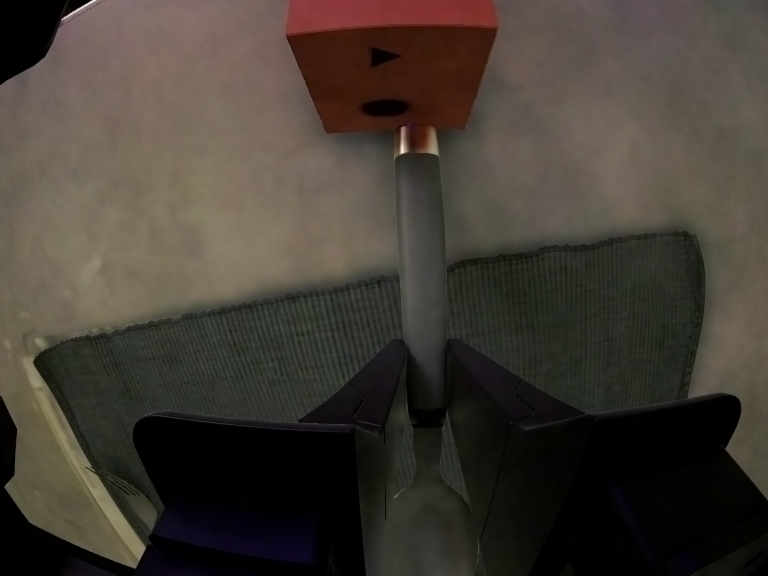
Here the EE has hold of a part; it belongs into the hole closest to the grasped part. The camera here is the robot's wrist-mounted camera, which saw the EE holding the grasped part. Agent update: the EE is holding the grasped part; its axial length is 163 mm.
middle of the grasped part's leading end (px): [414, 130]
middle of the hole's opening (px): [385, 108]
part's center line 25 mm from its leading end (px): [418, 194]
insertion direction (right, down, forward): [-0.02, -1.00, 0.07]
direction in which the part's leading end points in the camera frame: [-0.02, -0.98, 0.21]
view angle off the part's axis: 54.8 degrees
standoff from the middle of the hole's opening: 0.009 m
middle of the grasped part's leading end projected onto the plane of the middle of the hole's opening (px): [413, 106]
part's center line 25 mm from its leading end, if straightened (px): [418, 198]
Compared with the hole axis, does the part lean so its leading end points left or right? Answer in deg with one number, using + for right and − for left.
-0.1
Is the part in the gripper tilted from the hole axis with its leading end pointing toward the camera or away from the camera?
away
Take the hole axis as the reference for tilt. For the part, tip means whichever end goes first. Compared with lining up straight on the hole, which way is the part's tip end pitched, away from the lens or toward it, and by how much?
Away from the lens, 8.1°
